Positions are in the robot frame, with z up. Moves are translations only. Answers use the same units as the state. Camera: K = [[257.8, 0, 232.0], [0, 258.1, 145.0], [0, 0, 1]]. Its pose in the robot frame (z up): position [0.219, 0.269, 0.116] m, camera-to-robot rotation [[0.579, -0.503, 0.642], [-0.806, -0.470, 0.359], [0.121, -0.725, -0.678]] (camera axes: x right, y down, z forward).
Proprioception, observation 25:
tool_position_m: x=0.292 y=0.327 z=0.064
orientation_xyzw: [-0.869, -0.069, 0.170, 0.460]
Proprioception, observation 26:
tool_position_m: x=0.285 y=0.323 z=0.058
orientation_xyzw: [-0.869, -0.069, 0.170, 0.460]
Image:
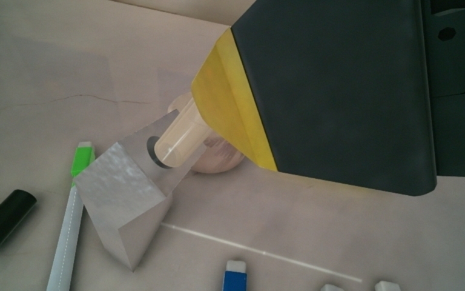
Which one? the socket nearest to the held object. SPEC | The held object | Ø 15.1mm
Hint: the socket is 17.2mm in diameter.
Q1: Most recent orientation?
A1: [-0.869, -0.069, 0.170, 0.460]

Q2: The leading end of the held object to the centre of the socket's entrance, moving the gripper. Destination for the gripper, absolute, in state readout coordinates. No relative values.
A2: x=0.284 y=0.326 z=0.057

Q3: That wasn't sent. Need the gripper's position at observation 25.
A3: x=0.292 y=0.327 z=0.064
